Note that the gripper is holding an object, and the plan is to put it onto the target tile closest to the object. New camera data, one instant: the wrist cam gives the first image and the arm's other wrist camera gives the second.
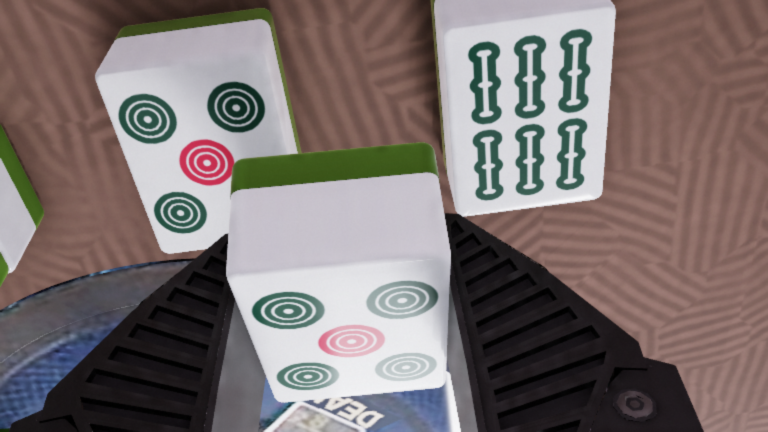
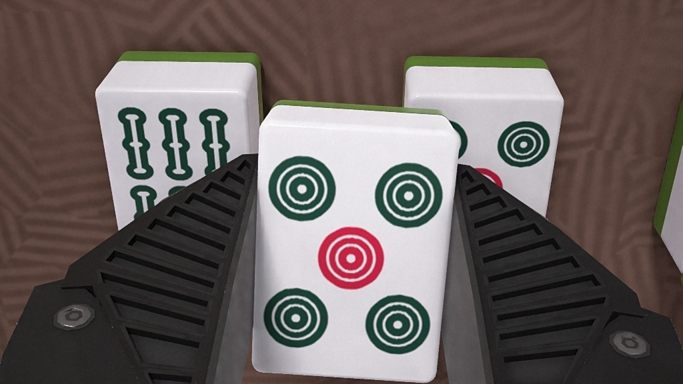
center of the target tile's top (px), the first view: [207, 163]
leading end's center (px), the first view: [344, 230]
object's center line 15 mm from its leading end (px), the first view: [348, 294]
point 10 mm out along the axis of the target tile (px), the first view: [201, 188]
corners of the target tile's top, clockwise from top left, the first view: [89, 72], [262, 49], [306, 239], [161, 257]
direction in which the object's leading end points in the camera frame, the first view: [-0.08, -0.79, 0.61]
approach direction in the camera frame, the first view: [-0.06, -0.59, 0.80]
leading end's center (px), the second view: [352, 218]
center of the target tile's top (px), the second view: [477, 189]
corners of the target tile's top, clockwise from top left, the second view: [408, 93], [567, 96], [538, 274], [399, 270]
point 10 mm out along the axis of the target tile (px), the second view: [482, 211]
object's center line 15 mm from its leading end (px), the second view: [351, 241]
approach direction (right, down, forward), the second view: [0.04, -0.51, 0.86]
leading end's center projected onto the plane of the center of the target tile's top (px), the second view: [354, 166]
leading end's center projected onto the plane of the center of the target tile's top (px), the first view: [343, 167]
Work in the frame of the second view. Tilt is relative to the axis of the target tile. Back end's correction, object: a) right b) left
b
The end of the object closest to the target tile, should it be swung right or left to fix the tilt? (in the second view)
It should be swung right.
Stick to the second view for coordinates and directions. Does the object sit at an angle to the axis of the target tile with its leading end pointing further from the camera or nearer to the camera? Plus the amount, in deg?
15.4 degrees further
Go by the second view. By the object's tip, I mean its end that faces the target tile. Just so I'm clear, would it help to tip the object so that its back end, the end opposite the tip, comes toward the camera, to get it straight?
No
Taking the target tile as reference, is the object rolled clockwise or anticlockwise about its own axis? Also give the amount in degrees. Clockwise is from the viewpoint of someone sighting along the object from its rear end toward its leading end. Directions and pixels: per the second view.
2.7 degrees clockwise
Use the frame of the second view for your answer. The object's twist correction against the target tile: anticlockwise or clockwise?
The twist correction is anticlockwise.
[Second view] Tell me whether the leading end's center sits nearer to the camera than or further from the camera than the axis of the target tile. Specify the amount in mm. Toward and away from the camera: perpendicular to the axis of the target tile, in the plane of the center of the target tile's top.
10 mm nearer
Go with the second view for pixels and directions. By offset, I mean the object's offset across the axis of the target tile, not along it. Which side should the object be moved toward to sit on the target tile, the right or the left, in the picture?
right
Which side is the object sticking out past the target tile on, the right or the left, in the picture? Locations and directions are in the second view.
left
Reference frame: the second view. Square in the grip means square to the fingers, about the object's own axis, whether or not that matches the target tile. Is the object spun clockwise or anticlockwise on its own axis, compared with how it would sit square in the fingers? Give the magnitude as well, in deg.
0.6 degrees clockwise
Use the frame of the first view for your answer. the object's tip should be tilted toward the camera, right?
no
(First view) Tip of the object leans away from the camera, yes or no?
No
